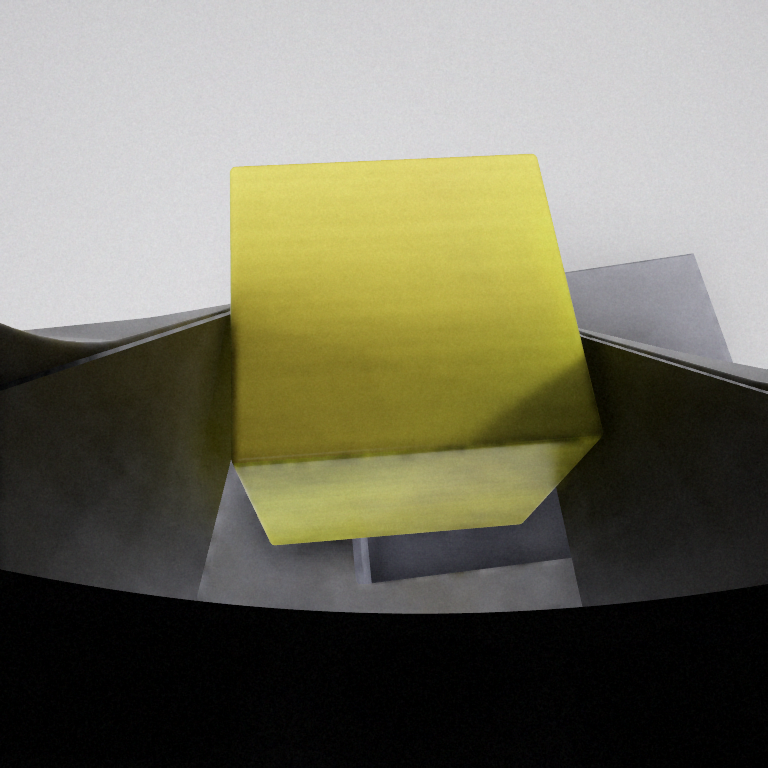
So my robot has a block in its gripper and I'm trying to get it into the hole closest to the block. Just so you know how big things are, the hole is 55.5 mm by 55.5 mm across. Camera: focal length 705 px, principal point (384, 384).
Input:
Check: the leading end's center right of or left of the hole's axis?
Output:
left
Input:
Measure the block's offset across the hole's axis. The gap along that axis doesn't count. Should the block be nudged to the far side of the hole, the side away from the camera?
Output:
No
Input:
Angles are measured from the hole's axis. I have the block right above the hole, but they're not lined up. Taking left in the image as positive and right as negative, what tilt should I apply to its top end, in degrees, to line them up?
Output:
9°
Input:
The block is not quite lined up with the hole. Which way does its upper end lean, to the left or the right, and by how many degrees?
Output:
To the right, 9°
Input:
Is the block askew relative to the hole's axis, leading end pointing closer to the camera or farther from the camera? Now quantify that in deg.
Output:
farther, 1°
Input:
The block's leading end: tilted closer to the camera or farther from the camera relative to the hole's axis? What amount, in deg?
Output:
farther, 1°
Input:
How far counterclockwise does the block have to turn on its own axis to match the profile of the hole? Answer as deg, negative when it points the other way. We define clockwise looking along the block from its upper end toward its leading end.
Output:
1
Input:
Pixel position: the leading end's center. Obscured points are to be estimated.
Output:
(386, 417)
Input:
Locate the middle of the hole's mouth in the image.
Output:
(471, 437)
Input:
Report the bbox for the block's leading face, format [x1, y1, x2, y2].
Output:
[263, 308, 523, 546]
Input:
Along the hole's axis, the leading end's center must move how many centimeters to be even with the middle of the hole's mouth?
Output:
0.72 cm
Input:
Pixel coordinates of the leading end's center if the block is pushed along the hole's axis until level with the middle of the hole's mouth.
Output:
(389, 430)
